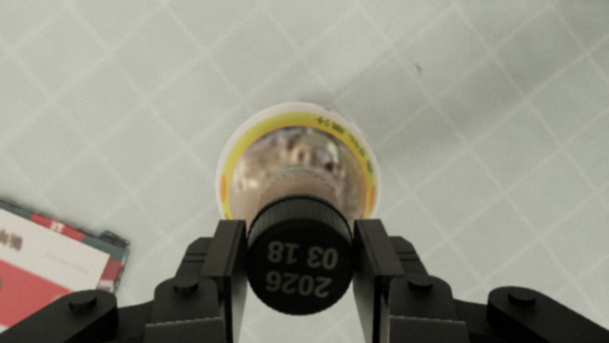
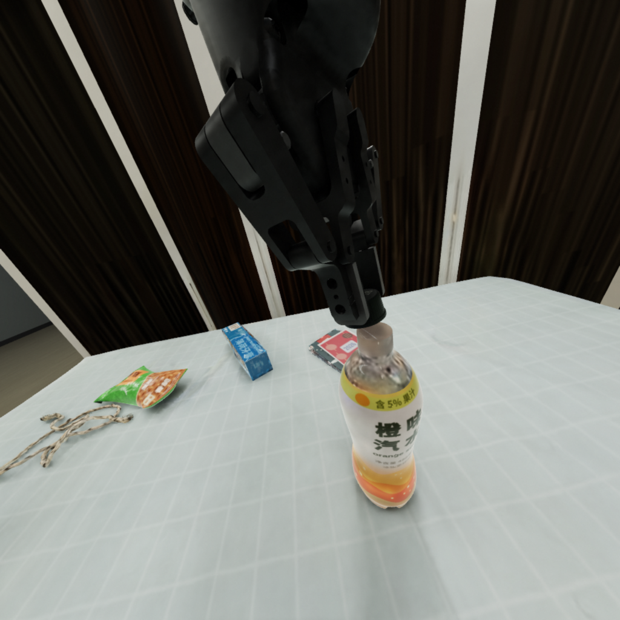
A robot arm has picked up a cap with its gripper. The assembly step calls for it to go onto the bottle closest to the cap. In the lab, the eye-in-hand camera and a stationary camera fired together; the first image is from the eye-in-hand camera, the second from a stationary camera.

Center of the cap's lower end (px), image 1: (299, 242)
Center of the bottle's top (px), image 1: (298, 214)
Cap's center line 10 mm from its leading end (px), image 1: (300, 258)
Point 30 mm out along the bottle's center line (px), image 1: (299, 236)
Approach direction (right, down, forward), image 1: [-0.02, -0.11, 0.99]
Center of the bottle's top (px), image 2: (373, 330)
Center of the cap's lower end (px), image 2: (364, 317)
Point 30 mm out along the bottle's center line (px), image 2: (371, 292)
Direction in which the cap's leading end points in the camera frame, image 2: [0.36, 0.88, 0.31]
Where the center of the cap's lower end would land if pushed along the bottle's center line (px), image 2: (365, 329)
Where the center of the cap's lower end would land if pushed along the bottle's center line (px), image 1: (299, 235)
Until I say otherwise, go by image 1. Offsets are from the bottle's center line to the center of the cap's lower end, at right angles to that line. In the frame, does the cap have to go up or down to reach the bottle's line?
It has to go up in the frame.
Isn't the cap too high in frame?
No
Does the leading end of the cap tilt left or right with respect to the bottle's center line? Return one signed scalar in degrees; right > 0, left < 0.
0
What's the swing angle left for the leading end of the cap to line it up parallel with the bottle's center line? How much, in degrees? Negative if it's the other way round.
0
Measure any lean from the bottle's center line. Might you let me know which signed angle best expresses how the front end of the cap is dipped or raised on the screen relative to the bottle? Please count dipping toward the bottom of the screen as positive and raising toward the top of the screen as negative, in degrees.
-12°
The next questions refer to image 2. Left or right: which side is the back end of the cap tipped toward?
Left
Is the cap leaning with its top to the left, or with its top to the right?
Top to the left
